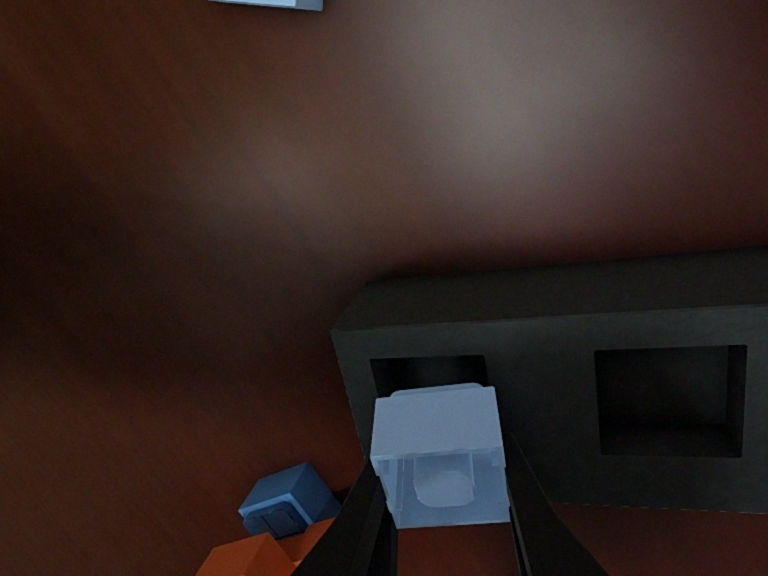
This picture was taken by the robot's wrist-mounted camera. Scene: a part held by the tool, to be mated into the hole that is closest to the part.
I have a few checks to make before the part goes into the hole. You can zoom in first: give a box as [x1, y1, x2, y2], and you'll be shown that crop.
[230, 286, 520, 576]
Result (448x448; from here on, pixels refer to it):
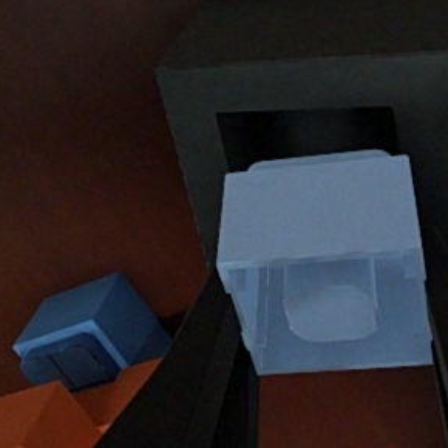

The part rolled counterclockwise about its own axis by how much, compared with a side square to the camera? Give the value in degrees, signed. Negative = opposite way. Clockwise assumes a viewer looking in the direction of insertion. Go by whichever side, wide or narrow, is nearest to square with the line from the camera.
7

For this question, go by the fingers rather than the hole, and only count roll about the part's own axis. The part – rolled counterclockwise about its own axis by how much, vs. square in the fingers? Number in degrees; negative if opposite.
1

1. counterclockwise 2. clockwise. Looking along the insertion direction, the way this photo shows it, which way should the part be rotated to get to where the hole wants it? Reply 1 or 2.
1

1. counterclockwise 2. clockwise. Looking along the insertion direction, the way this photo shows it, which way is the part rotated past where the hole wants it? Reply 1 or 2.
2

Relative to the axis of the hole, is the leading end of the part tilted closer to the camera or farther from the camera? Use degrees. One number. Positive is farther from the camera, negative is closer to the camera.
-8

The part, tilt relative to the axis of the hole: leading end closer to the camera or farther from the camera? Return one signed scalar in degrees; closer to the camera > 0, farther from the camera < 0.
8

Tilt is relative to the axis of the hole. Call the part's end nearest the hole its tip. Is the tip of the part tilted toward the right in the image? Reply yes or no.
no

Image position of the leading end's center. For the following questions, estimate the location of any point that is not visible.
(327, 202)

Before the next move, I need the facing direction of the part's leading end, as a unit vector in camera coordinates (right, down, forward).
[0.06, -0.58, 0.81]

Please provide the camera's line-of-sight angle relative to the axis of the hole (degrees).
38

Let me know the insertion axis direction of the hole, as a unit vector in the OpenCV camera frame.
[0.27, -0.40, 0.87]

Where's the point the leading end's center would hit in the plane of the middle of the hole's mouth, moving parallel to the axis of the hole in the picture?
(331, 188)

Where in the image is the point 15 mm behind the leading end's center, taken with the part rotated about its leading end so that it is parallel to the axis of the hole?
(312, 256)
